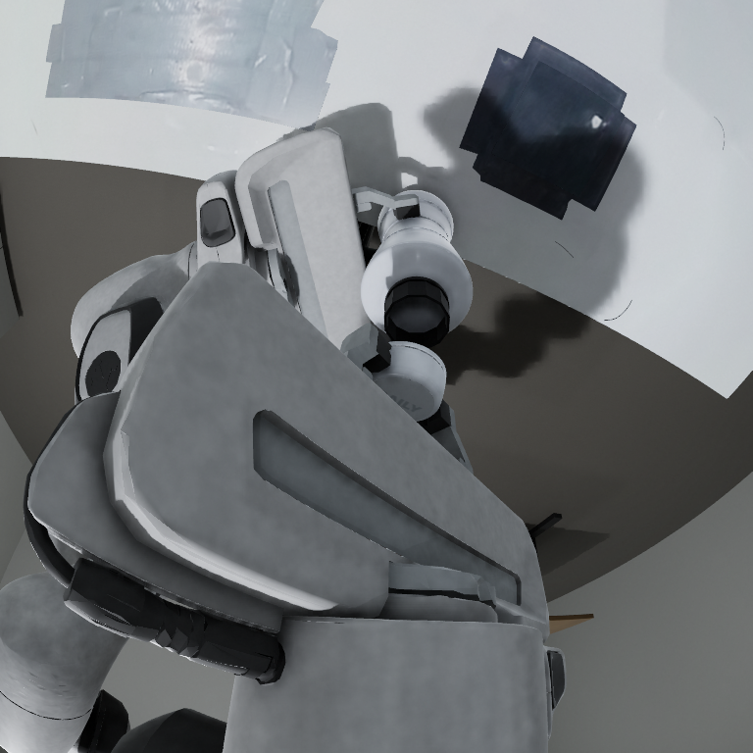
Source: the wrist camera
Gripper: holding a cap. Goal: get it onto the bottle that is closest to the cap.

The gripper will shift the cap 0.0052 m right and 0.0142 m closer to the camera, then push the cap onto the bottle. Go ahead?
No. Tilt the cap's tail end 8° right and 8° closer to the camera, pivoting on its leading end. Then make that move, and slide it straight on.
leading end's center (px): (405, 370)
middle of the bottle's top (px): (416, 323)
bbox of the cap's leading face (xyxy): [366, 340, 446, 396]
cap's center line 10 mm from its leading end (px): (402, 385)
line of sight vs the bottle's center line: 33°
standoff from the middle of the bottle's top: 0.0205 m
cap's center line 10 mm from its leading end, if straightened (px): (405, 384)
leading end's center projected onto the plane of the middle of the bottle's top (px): (406, 345)
